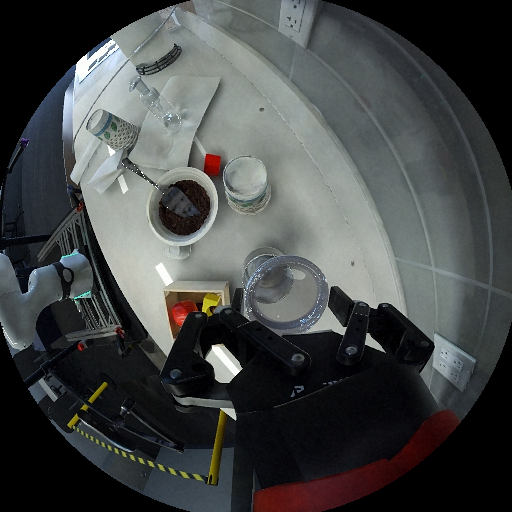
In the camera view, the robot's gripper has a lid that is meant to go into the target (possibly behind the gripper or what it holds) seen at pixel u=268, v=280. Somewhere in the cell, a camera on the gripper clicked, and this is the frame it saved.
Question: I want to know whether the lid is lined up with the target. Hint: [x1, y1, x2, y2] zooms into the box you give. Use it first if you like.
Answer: [220, 210, 360, 350]
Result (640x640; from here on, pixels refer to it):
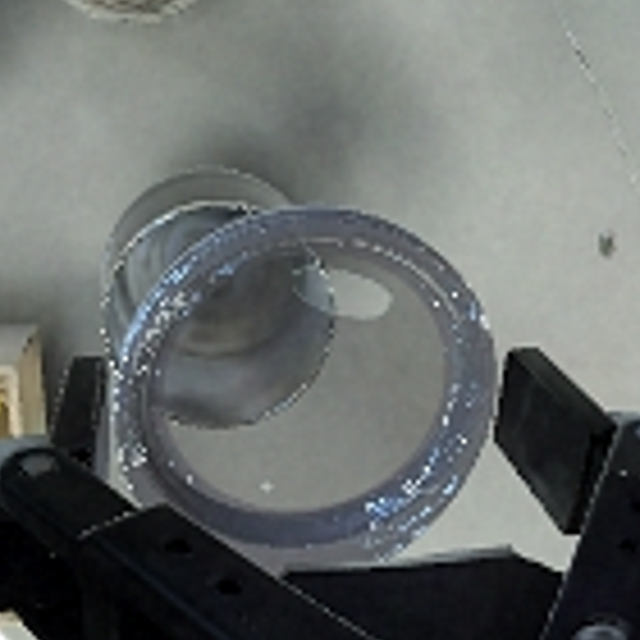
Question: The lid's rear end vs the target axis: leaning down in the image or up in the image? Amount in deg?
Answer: Down, 6°
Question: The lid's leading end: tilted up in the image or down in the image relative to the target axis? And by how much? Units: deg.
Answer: Up, 6°
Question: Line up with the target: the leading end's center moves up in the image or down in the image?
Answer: Down
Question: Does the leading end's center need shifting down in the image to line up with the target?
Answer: Yes
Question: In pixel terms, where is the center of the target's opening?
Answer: (220, 321)
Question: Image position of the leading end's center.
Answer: (299, 375)
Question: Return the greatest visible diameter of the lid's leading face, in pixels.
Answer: 349 px
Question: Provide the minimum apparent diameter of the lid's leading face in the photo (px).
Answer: 306 px
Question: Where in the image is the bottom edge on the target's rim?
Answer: (218, 426)
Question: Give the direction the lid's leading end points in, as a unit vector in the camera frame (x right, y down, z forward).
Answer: [-0.02, -0.25, 0.97]
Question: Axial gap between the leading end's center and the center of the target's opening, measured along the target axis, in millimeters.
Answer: Can't tell exactly at this size: about 81 to 110 mm. A closer look would help.
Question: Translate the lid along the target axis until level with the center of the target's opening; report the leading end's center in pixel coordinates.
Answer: (251, 268)
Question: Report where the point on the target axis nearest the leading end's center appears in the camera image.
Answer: (248, 455)
